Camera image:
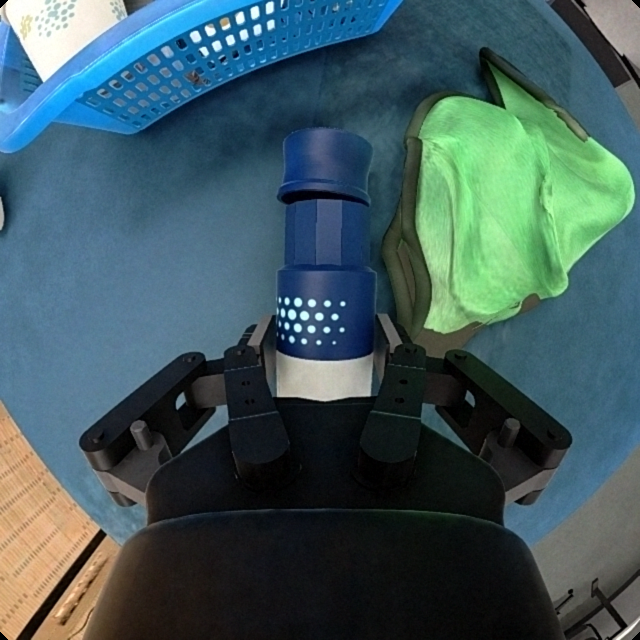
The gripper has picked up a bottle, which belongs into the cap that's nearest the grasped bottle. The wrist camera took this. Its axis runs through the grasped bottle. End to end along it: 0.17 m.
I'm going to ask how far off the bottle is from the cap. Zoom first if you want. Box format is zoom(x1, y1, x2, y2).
zoom(150, 130, 450, 430)
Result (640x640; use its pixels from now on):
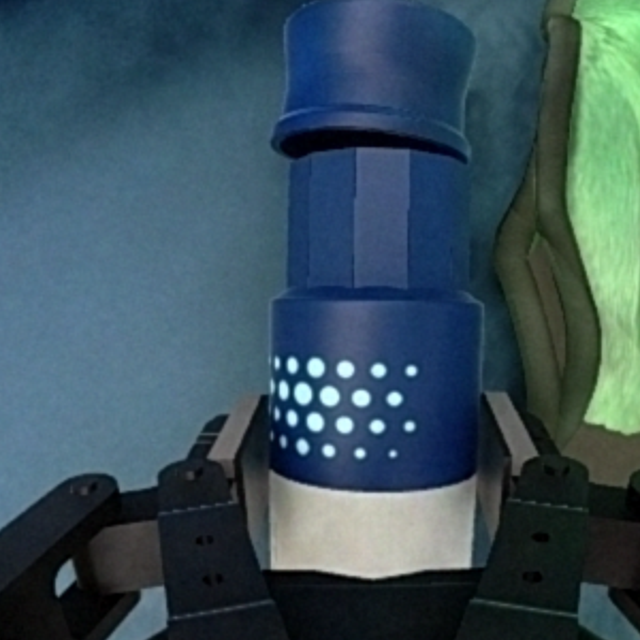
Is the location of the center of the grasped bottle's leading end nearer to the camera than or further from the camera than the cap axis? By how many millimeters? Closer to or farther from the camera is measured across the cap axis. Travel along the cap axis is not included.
Hard to tell from this view: probably between 8.0 mm nearer and 2.0 mm further. A closer look or another angle would help.
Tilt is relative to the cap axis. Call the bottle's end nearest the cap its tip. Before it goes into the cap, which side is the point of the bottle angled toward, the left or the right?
It's angled toward the left.
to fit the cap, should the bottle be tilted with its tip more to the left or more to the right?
right
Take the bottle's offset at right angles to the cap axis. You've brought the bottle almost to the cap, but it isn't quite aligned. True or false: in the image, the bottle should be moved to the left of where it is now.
True
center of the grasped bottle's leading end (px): (379, 168)
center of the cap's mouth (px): (369, 155)
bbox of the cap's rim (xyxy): [279, 130, 460, 175]
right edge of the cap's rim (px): (459, 165)
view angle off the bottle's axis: 78°
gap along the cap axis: 4.1 mm
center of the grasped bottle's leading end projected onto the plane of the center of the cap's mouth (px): (381, 151)
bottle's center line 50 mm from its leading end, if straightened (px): (358, 382)
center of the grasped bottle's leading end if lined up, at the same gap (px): (367, 171)
